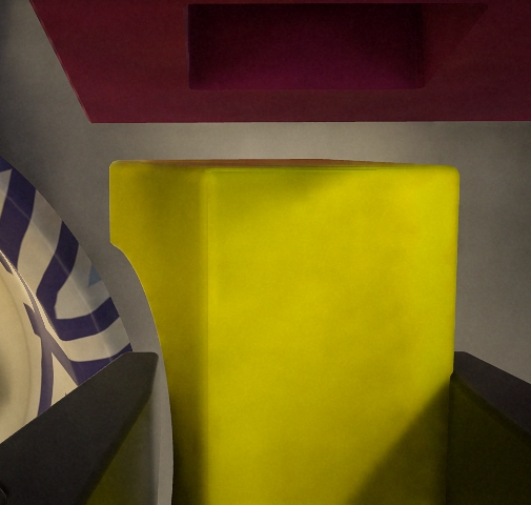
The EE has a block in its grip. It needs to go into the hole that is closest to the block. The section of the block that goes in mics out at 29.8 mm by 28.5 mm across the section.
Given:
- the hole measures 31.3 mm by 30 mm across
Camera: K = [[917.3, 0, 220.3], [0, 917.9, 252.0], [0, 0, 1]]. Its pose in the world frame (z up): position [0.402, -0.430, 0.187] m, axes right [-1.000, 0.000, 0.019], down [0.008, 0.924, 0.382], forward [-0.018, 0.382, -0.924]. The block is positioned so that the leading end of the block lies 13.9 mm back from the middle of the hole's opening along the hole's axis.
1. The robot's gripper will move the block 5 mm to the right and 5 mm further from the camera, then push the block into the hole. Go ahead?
No. Swing the block's rear end 2 degrees to the right and 14 degrees nearer to the camera, pivoting on its leading end. Roll it 24 degrees anticlockwise, as seen from its rear end. Then make that move, and push it straight in.

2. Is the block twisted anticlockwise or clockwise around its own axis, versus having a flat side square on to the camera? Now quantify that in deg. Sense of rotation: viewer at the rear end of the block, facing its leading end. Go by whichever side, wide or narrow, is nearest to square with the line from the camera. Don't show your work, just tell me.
Clockwise, 28 degrees

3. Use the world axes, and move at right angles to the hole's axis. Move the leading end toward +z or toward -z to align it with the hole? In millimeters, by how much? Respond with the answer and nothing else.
-z, 4 mm

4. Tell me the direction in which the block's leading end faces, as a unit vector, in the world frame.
[-0.01, -0.97, -0.26]

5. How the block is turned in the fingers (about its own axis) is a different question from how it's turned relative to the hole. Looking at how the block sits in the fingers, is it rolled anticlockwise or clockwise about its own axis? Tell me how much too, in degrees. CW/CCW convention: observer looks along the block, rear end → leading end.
Clockwise, 24 degrees

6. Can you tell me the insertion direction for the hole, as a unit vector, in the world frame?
[0.00, -0.88, -0.48]

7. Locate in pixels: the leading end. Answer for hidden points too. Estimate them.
[274, 162]

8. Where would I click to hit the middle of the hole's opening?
[319, 52]

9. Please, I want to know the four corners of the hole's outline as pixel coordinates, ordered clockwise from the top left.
[182, 3], [492, 3], [422, 89], [188, 90]

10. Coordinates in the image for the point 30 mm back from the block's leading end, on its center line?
[270, 425]

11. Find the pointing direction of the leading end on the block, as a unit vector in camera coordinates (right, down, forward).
[0.01, -0.99, -0.13]

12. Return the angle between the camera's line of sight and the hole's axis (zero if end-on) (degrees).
71 degrees

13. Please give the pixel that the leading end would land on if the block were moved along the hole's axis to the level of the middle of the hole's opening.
[272, 39]

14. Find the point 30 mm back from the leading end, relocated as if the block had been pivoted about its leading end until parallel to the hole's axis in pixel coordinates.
[278, 438]
